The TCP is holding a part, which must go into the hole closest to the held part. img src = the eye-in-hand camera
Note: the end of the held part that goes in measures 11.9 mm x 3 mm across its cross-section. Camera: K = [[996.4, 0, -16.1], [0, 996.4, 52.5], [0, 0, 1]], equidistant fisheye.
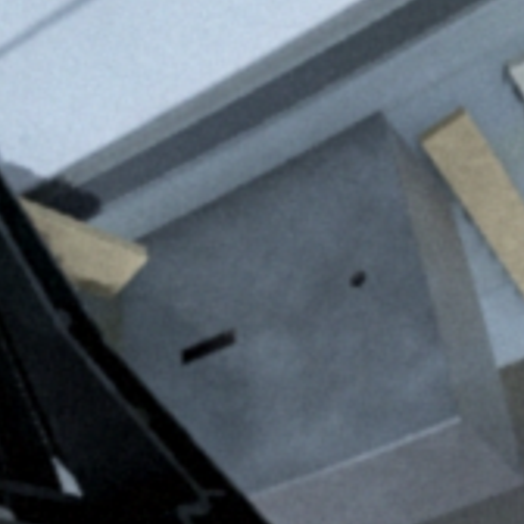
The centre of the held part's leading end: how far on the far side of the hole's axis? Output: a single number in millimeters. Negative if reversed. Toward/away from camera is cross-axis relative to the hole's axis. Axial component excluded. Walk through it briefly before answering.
Leading end at [129, 274], hole at [208, 346]
Gap along the axis ≈ 35.4 mm
Pushed straight in, it lands at [236, 356]
Its miss has a component of 28.3 px nearer to the camera
Scale that way ≈ 3.55 px/mm
Offset = 28.3 / 3.55 = 8.0 mm
=> -8.0

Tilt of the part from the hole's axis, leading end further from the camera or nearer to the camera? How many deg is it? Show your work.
Leading end at [129, 274]
10 mm back along its center line: [85, 258]
If it were straight, that would be at [94, 246]
The difference has a component of 1.0 px further from the camera
At about 3.52 px/mm, that's 1.0 / 3.52 = 0.3 mm
Its back end leans asin(0.3 / 10) = 2° that way, so its leading end points nearer to the camera
=> 2 deg nearer

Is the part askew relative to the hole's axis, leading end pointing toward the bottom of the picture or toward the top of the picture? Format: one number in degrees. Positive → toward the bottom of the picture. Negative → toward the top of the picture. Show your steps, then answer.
Leading end at [129, 274]
10 mm back along its center line: [85, 258]
If it were straight, that would be at [94, 246]
The difference has a component of 14.9 px toward the bottom of the picture
At about 5.86 px/mm, that's 14.9 / 5.86 = 2.5 mm
Its back end leans asin(2.5 / 10) = 14° that way, so its leading end points toward the top of the picture
=> -14

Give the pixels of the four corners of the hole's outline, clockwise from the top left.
[182, 350], [233, 328], [234, 343], [183, 365]

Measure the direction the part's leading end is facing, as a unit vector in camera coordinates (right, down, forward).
[0.83, 0.38, 0.41]

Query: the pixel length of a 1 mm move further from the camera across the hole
3.5

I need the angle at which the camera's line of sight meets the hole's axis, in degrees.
44

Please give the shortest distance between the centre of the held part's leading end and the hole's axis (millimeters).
8.2

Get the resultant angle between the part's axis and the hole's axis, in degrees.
15
